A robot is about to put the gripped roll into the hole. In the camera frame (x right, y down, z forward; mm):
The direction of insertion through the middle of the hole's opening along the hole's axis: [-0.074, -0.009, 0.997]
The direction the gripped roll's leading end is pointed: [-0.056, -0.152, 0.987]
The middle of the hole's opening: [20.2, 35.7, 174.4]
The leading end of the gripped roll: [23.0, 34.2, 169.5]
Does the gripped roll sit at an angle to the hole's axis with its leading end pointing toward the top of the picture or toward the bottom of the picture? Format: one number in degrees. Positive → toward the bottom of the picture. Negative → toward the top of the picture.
-8
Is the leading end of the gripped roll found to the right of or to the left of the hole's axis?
right
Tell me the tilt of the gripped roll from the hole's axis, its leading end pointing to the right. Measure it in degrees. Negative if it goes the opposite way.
1
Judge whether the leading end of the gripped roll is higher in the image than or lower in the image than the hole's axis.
higher
